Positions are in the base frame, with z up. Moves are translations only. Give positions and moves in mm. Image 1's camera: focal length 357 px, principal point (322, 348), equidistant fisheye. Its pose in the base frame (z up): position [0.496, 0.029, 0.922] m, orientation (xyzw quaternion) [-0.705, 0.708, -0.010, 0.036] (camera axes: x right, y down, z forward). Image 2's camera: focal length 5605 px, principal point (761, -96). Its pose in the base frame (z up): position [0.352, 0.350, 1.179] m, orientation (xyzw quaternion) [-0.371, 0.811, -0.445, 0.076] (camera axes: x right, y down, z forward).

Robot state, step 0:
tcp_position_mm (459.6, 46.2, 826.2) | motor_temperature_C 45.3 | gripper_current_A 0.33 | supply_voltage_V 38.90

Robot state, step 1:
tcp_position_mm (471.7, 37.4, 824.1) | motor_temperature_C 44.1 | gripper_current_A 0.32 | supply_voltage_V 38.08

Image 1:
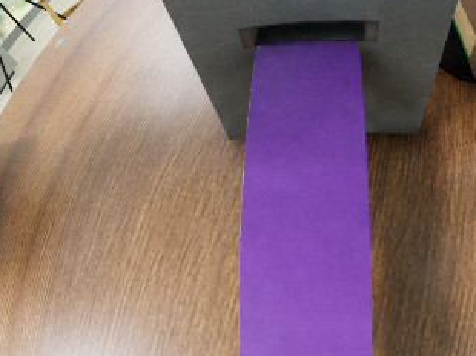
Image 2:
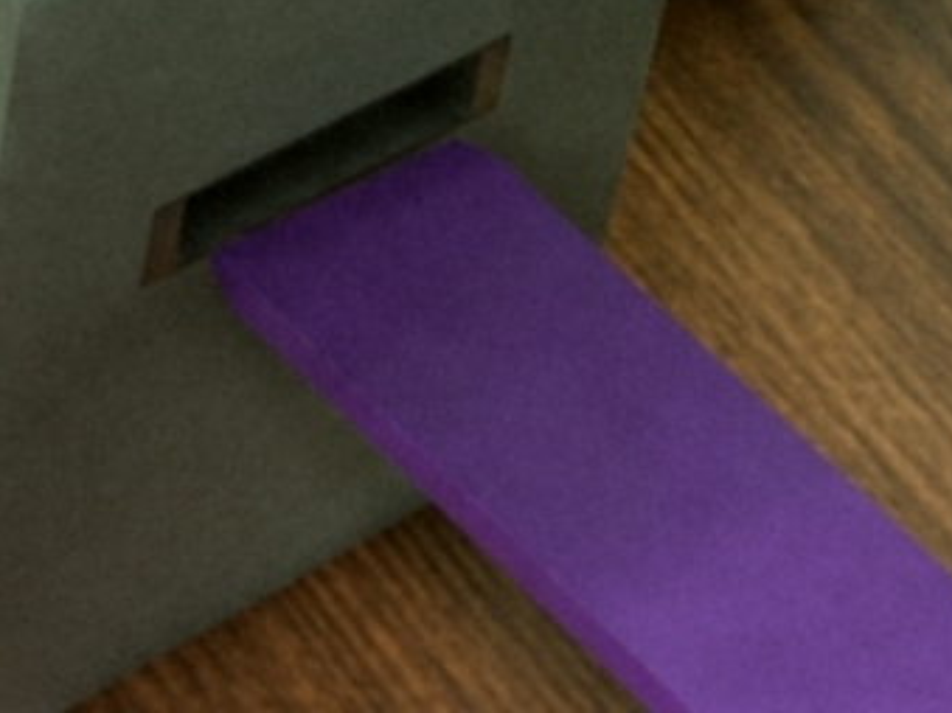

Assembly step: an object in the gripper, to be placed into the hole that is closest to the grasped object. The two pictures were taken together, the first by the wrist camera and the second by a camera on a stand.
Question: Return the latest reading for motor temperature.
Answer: 44.1 C
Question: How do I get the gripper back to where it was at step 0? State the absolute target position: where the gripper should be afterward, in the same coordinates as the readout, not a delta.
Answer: (459.6, 46.2, 826.2)
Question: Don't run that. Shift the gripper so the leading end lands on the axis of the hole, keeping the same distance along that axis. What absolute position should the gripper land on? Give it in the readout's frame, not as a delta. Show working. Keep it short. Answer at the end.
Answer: Now at (471.7, 37.4, 824.1)
Move by (0.0, -0.5, 3.6)
x: 471.7 + 0.0 = 471.7
y: 37.4 - 0.5 = 36.9
z: 824.1 + 3.6 = 827.7
Answer: (471.7, 36.9, 827.7)
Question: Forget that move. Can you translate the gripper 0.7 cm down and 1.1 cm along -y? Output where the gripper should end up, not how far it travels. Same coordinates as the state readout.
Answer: (471.7, 26.4, 817.1)
